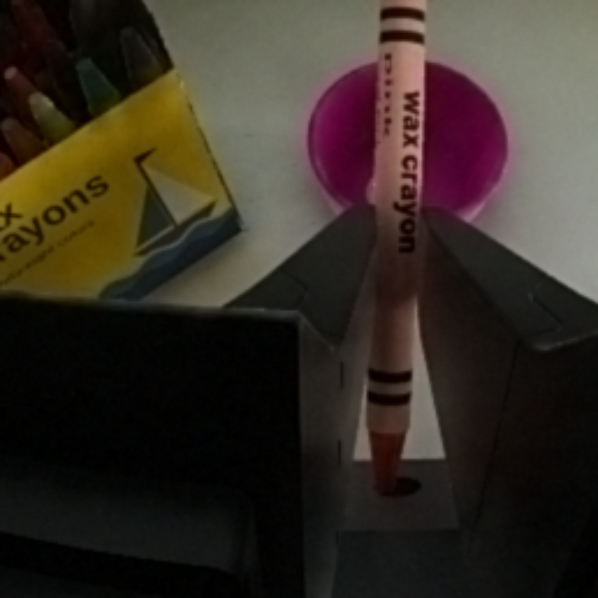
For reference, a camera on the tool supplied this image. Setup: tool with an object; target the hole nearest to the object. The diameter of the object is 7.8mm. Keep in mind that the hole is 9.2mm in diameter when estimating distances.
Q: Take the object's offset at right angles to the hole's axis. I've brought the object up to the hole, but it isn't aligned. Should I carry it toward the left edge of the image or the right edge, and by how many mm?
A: The right edge, 2.4 mm
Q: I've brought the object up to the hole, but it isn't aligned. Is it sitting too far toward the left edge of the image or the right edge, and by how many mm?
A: The left edge, 2.4 mm
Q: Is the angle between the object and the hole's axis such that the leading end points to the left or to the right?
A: Left
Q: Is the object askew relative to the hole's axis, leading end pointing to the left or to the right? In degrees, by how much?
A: 5° left
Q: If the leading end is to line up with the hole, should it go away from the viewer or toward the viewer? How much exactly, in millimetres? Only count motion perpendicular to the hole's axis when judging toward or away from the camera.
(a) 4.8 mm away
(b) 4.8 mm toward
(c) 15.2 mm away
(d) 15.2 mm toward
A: a
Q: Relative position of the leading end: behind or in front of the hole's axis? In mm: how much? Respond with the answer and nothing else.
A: 4.8 mm in front
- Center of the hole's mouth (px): x=397, y=486
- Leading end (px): x=384, y=492
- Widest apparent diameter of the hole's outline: 49 px
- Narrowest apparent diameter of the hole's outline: 20 px
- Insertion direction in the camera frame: [0.06, 1.00, -0.04]
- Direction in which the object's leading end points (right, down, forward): [-0.04, 1.00, -0.03]
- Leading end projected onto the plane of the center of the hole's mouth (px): x=384, y=498
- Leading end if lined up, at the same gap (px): x=397, y=480
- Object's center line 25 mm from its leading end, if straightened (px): x=376, y=362
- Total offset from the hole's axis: 5.4 mm
